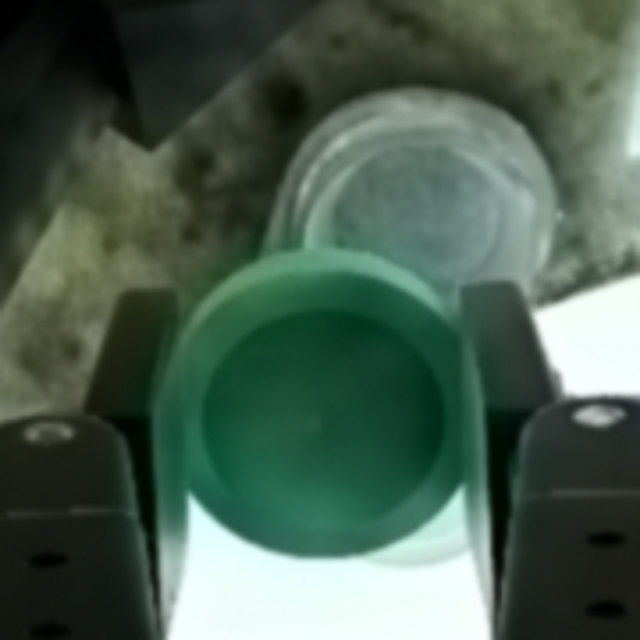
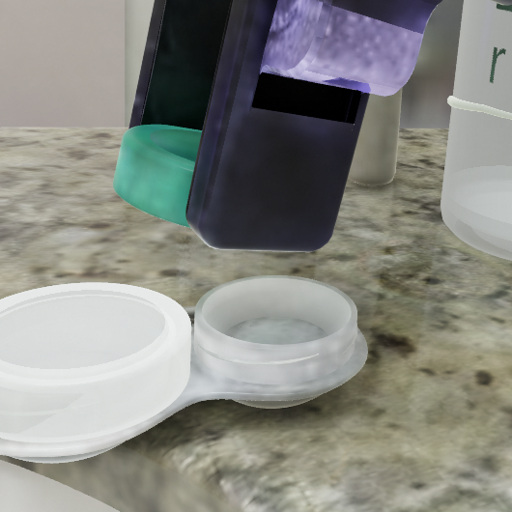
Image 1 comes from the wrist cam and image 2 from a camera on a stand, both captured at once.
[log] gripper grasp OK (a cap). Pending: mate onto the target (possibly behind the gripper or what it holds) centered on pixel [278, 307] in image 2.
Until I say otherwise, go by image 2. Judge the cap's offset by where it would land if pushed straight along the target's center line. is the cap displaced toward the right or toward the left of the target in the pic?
toward the left

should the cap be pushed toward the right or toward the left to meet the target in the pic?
toward the right

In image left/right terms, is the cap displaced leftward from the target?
Yes

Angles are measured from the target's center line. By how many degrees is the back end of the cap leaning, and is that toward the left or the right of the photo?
11°, toward the right.

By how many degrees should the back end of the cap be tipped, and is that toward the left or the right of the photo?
11°, toward the left.

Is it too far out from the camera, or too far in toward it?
Too far out from the camera, 6.4 mm.

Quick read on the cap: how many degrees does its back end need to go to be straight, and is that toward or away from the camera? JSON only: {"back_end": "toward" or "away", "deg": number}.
{"back_end": "toward", "deg": 3}

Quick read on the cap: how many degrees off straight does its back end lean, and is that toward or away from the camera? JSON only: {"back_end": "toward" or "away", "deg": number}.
{"back_end": "away", "deg": 3}
